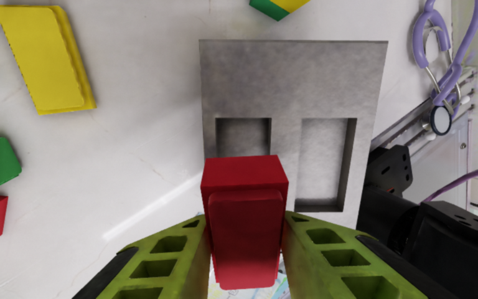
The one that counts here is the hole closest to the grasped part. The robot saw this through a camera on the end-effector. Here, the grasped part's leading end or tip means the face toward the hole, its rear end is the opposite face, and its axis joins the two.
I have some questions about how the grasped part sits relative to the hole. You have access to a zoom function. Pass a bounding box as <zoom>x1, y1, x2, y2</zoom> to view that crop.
<zoom>140, 60, 360, 280</zoom>
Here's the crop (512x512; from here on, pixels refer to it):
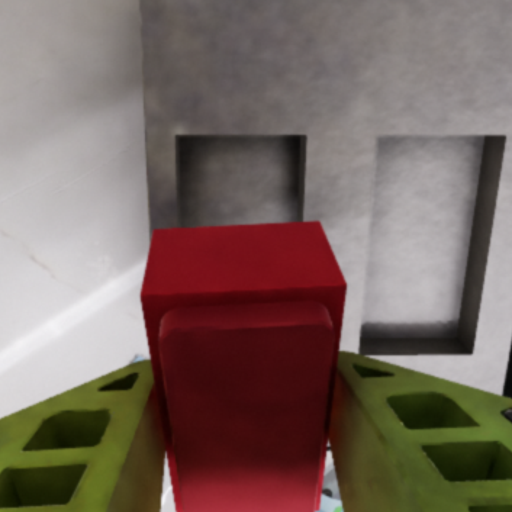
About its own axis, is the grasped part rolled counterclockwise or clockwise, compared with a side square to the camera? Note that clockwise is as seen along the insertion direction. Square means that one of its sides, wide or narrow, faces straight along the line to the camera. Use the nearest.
clockwise
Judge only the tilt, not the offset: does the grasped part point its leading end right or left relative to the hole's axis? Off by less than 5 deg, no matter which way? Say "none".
none
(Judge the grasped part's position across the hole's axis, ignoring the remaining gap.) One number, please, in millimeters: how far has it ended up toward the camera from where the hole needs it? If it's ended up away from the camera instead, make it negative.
-9.8 mm
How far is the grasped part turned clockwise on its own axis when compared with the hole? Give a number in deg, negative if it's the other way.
-2
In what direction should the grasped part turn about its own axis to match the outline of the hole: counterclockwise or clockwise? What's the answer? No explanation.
clockwise
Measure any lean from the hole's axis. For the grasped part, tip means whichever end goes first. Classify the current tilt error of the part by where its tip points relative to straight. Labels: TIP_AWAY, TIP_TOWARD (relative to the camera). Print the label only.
TIP_TOWARD
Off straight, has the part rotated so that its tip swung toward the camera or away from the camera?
Toward the camera
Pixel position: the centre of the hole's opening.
[240, 252]
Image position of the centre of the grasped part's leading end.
[240, 346]
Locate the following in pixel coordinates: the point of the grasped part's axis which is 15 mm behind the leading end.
[245, 404]
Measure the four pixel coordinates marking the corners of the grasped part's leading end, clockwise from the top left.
[152, 228], [320, 220], [303, 431], [181, 439]
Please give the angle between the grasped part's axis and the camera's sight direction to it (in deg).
46 deg
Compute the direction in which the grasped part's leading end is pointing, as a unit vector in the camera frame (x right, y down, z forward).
[-0.05, -0.49, 0.87]
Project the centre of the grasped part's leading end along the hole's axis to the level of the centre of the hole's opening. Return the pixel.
[235, 284]
